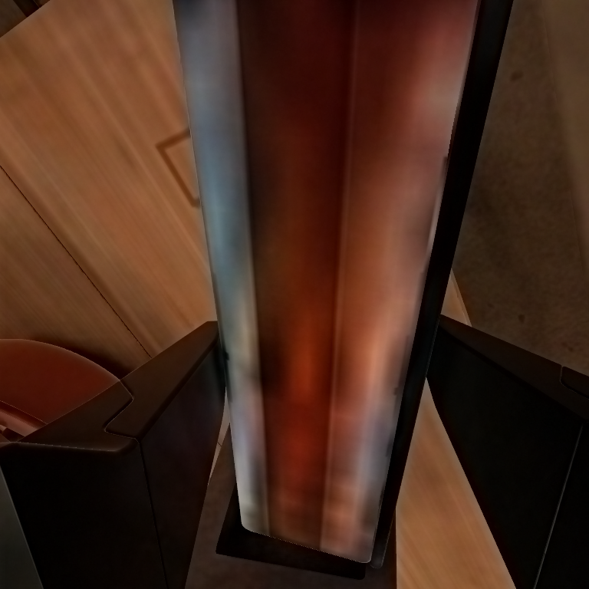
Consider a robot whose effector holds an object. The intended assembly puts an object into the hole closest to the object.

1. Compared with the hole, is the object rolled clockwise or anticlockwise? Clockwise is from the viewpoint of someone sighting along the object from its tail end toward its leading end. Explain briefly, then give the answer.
Across its leading end, its midline runs from [271, 454] to [392, 484]
Matched to the hole, that would run from [269, 460] to [392, 478]
So it's rolled about 7° clockwise
Final answer: Clockwise

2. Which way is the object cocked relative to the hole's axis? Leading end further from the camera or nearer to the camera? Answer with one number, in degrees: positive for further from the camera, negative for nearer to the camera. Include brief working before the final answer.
If it were straight, the object would be seen about 35° from end-on
It's seen about 34° from end-on
Its tail end leans 35 - 34 = 1° nearer to the camera, so its leading end points further from the camera
Final answer: 1

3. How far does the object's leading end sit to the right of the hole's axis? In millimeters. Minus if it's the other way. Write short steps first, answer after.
Leading end at [330, 469], hole at [302, 478]
Gap along the axis ≈ 6.8 mm
Pushed straight in, it lands at [328, 481]
Its miss has a component of 26.1 px to the right
Scale that way ≈ 3.07 px/mm
Offset = 26.1 / 3.07 = 8.5 mm
Final answer: 8.5

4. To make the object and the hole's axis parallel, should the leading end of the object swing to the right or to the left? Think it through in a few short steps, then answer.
Leading end at [330, 469]
50 mm back along its center line: [338, 354]
If it were straight, that would be at [344, 352]
The difference has a component of 5.6 px to the left
At about 3.93 px/mm, that's 5.6 / 3.93 = 1.4 mm
Its tail end leans asin(1.4 / 50) = 2° that way, so its leading end points to the right
Final answer: Left

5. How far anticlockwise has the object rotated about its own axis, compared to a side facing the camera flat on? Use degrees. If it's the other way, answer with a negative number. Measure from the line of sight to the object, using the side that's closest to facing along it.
-9
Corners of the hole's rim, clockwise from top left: [257, 405], [370, 421], [365, 581], [214, 553]
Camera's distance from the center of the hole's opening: 16.5 cm
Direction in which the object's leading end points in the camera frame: [0.00, 0.81, 0.59]
